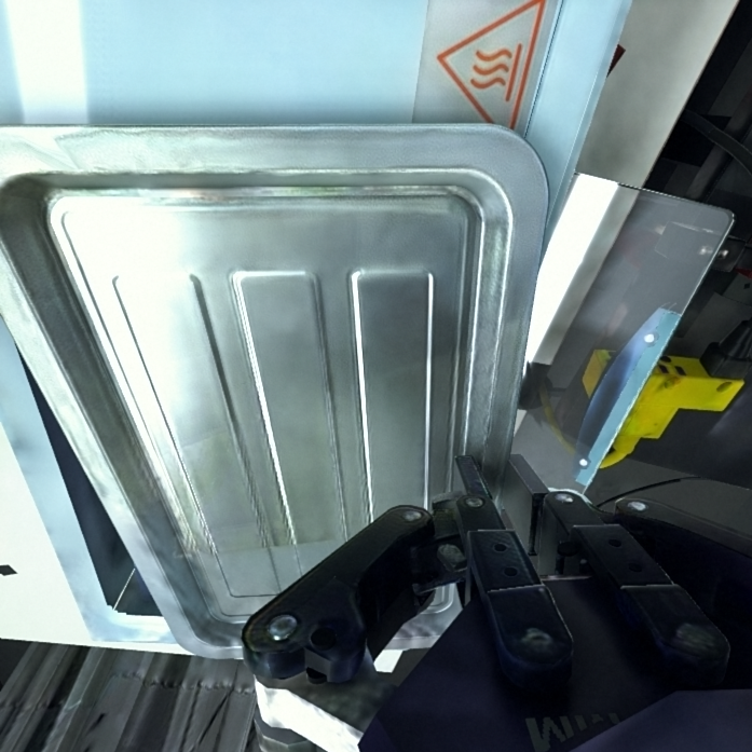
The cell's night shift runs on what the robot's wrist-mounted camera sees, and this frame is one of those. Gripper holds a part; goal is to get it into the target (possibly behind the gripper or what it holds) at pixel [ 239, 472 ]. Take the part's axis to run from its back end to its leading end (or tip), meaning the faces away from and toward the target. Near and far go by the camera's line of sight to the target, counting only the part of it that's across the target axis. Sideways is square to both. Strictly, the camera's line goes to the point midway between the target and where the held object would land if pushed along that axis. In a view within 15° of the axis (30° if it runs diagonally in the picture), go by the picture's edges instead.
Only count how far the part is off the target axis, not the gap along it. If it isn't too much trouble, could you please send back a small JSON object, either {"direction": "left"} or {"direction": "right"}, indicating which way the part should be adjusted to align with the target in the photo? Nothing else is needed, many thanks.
{"direction": "left"}

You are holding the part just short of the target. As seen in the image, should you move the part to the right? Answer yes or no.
No

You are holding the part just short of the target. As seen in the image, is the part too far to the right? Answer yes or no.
Yes

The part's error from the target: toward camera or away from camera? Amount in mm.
Toward camera, 16.8 mm.

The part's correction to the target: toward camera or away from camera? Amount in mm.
Away from camera, 16.8 mm.

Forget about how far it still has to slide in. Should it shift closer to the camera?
No

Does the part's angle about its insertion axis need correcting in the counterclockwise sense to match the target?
No.
